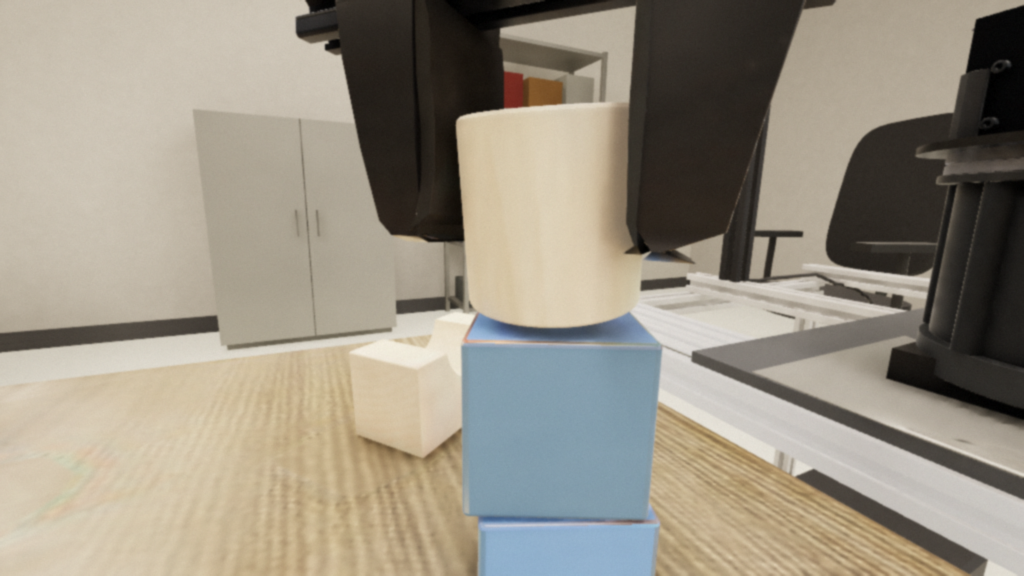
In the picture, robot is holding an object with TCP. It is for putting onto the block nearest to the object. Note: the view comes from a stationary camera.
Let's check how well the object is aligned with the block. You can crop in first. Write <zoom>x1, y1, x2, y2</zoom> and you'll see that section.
<zoom>330, 0, 720, 390</zoom>
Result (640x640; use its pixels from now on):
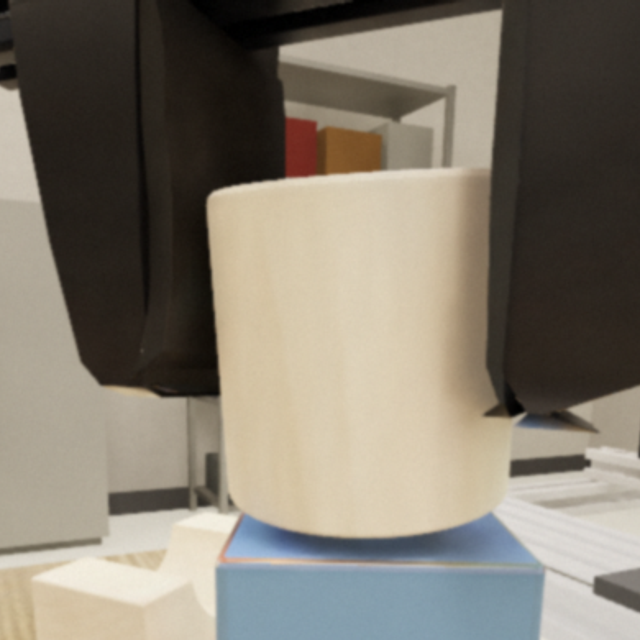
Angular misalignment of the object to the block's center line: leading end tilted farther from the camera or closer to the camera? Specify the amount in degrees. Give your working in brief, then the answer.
If it were straight, the object would be seen about 78° from end-on
It's seen about 70° from end-on
Its tail end leans 78 - 70 = 8° closer to the camera, so its leading end points farther from the camera
Answer: 8° farther
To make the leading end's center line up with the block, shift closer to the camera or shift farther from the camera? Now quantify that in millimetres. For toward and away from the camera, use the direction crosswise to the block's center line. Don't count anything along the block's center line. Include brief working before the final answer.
Leading end at [365, 484], block at [370, 519]
Gap along the axis ≈ 4.0 mm
Pushed straight on, it lands at [364, 520]
Its miss has a component of 0.5 px closer to the camera
Scale that way ≈ 2.38 px/mm
Offset = 0.5 / 2.38 = 0.2 mm
Answer: 0.2 mm farther
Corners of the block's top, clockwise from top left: [246, 487], [478, 492], [553, 567], [213, 559]
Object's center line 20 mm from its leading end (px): [363, 292]
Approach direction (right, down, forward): [-0.02, 0.98, 0.20]
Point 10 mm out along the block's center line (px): [373, 428]
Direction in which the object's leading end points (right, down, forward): [0.04, 0.95, 0.32]
